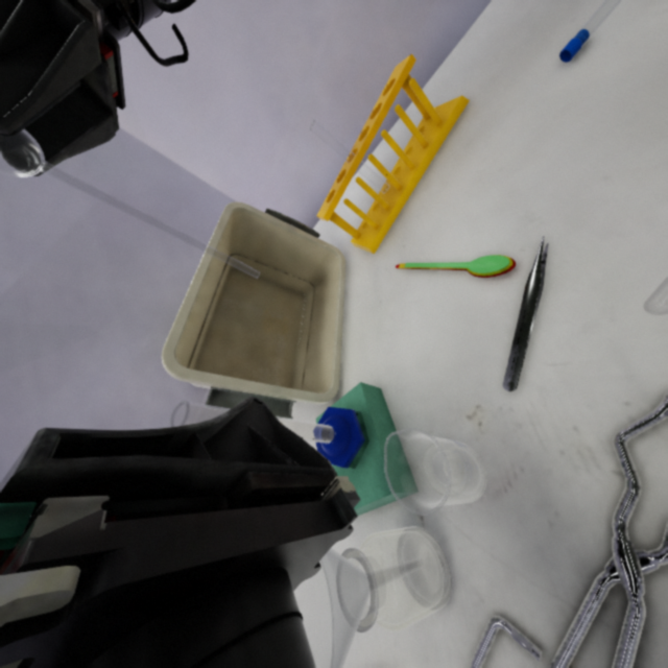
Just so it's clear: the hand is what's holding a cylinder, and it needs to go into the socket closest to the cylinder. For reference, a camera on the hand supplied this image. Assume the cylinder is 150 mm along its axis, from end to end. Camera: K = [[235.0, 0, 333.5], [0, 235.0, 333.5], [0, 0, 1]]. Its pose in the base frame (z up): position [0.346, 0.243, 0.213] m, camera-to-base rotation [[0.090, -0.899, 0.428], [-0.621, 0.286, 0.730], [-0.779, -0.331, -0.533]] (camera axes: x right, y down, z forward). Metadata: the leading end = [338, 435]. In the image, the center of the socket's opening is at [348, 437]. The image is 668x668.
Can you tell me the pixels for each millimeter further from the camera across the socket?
0.6
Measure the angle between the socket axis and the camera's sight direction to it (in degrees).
48
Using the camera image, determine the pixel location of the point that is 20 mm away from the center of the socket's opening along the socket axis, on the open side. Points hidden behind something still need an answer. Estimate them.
[333, 435]
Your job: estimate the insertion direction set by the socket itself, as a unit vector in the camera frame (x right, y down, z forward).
[0.78, 0.33, 0.53]
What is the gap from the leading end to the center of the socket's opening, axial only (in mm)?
18.2
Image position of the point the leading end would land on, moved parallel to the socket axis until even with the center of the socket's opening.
[352, 437]
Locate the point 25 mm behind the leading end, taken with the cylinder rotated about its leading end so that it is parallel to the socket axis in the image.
[318, 432]
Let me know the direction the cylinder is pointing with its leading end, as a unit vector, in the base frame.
[0.02, 0.27, -0.96]
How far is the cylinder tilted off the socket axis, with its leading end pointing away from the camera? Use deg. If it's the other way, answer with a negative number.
16
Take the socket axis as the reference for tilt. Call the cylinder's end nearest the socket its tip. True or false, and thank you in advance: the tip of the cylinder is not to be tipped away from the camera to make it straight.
True
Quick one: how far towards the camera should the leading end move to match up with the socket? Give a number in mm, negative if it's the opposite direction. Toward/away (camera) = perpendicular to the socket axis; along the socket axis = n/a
-6.3
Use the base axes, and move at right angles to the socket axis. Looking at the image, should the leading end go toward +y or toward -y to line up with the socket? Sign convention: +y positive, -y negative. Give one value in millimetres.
6.3
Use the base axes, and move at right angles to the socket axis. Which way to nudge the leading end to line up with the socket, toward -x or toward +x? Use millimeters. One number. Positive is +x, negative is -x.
-0.1
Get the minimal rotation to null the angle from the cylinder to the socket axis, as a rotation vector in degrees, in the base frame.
[-16, 1, 0]
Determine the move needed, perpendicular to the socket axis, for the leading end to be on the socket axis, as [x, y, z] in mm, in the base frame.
[-0.1, 6.3, 0.0]
